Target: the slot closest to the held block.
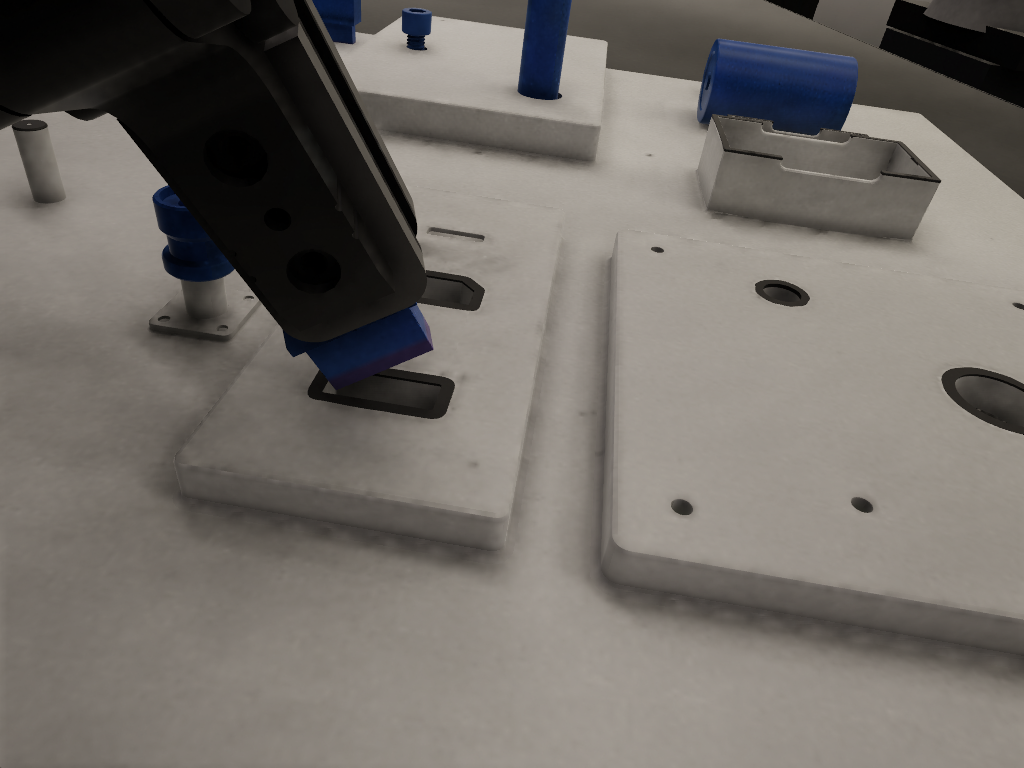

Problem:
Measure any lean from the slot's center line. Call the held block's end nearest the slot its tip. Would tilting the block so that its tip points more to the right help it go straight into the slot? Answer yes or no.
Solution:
no
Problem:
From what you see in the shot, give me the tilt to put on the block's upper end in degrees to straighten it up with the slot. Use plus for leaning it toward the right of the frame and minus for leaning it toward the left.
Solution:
26.4°
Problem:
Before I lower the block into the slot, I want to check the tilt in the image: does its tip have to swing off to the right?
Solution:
No
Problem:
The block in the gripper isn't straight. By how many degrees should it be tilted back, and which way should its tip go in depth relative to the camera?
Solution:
3.8°, tip toward the camera
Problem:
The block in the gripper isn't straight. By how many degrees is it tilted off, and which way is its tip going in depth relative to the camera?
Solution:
3.8°, tip away from the camera
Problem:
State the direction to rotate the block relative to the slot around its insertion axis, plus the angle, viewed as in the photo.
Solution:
clockwise, 18.3°
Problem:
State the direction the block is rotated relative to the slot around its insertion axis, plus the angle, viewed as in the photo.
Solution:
counterclockwise, 18.3°
